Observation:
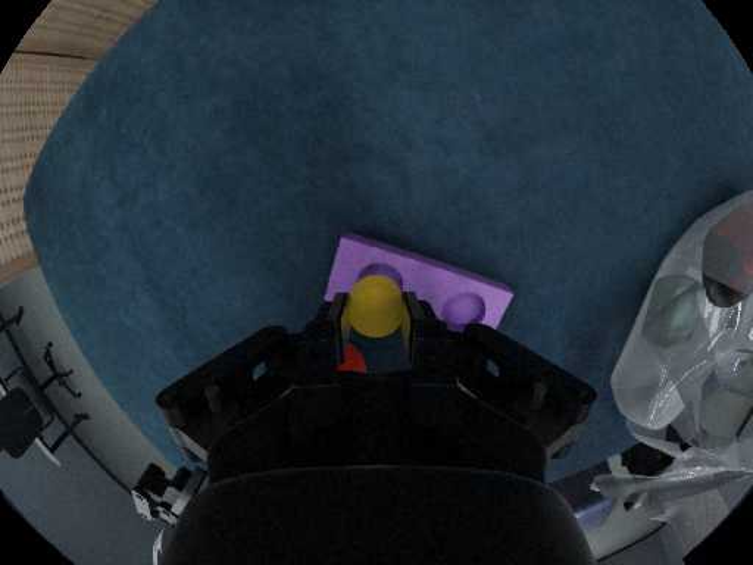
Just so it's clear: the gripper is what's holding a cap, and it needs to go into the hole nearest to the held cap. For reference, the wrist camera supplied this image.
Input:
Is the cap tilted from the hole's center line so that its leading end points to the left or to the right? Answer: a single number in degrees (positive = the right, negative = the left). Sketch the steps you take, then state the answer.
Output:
Leading end at [376, 299]
10 mm back along its center line: [375, 307]
If it were straight, that would be at [374, 307]
The difference has a component of 1.2 px to the right
At about 1.87 px/mm, that's 1.2 / 1.87 = 0.6 mm
Its rear end leans asin(0.6 / 10) = 3° that way, so its leading end points to the left
Answer: -3
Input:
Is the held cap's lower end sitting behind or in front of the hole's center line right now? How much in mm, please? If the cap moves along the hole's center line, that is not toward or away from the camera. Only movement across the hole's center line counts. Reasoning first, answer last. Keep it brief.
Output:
Leading end at [376, 299], hole at [379, 285]
Gap along the axis ≈ 29.7 mm
Pushed straight in, it lands at [379, 279]
Its miss has a component of 6.5 px toward the viewer
Scale that way ≈ 1.39 px/mm
Offset = 6.5 / 1.39 = 4.7 mm
Answer: 4.7 mm in front
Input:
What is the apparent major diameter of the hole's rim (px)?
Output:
49
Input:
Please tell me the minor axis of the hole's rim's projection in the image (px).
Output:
44
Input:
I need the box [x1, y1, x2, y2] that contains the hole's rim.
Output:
[355, 262, 403, 307]
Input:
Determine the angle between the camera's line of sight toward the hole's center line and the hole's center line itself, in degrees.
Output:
24
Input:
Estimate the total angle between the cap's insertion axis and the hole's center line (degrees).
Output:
4
